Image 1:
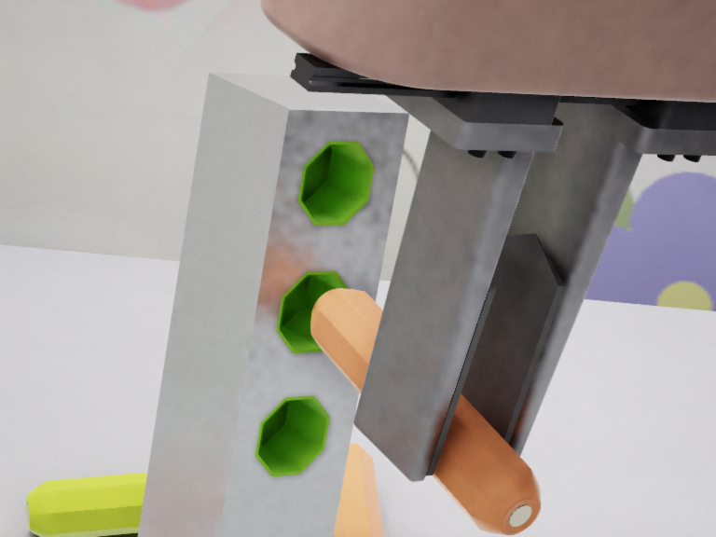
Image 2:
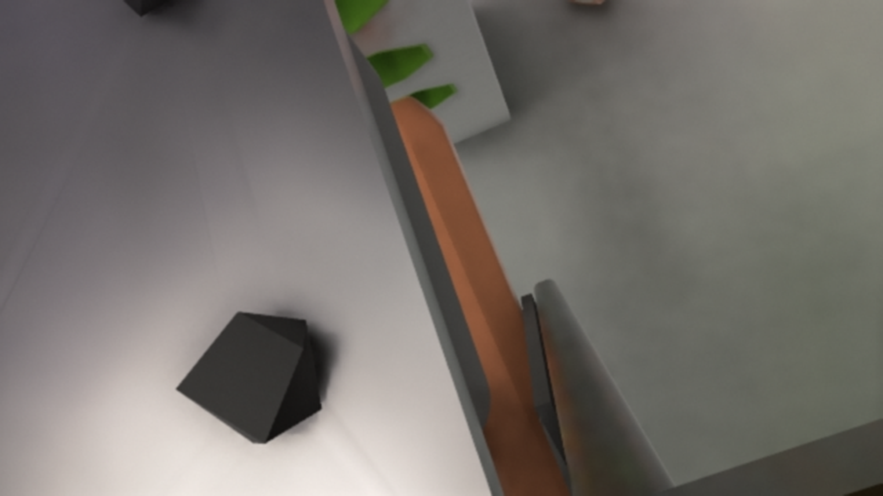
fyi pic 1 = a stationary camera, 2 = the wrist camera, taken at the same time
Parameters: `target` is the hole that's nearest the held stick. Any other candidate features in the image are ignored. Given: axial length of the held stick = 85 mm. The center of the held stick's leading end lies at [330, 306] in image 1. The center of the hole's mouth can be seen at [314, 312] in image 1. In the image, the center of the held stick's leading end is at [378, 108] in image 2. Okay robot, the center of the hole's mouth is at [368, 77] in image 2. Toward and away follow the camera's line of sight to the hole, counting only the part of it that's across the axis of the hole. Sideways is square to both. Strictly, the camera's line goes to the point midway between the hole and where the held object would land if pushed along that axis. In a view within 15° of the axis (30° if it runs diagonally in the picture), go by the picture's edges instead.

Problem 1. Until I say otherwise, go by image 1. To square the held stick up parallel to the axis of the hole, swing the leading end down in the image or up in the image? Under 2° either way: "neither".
Down
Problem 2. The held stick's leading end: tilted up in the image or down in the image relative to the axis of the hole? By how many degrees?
13° up
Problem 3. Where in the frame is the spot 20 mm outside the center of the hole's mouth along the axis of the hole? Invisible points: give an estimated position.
[360, 338]
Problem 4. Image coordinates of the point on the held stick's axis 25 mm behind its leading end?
[382, 363]
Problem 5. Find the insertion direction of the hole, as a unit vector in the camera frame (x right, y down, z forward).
[-0.58, -0.31, 0.76]
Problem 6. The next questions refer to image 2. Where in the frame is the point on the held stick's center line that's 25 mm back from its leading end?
[439, 249]
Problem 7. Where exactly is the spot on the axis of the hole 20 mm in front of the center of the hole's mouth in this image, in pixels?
[414, 191]
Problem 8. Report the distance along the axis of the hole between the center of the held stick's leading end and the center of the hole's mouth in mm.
6.1 mm
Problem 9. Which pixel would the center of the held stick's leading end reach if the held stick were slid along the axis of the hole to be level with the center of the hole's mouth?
[363, 72]
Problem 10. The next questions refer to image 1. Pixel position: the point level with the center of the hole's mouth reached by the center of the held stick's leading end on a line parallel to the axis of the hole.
[316, 298]
